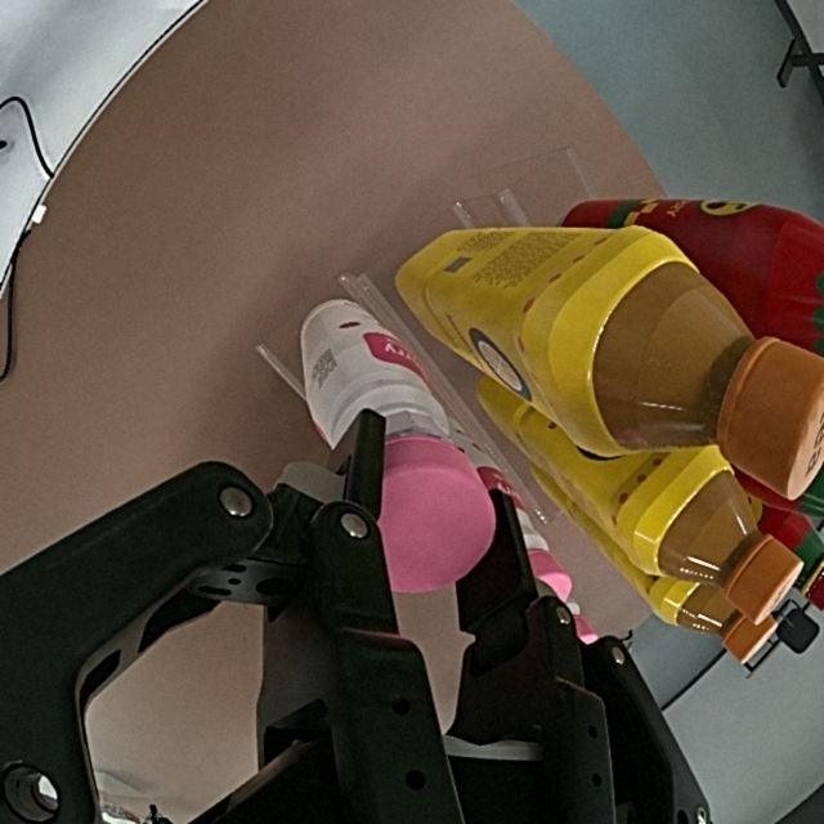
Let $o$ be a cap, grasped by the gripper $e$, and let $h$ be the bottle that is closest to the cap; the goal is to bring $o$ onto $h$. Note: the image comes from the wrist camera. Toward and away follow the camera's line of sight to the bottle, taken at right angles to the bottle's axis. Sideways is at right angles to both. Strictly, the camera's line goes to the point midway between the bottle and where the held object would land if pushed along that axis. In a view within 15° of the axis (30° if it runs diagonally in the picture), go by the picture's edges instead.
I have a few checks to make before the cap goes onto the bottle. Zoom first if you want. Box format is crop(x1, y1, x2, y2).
crop(310, 350, 550, 590)
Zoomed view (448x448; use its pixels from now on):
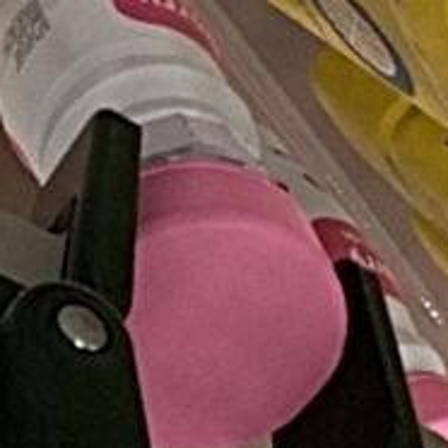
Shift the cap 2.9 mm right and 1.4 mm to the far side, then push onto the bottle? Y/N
No. Tilt the cap's tail end 6° right and 8° to the far side, pivoting on its leading end. Then make that move, and slide it straight on.
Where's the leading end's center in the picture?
(188, 277)
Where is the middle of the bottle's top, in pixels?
(188, 236)
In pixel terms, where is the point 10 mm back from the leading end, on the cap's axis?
(196, 312)
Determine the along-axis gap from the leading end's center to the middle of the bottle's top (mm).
11.4 mm
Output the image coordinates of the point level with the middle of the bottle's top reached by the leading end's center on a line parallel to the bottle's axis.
(169, 237)
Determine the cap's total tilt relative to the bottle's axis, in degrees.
11°
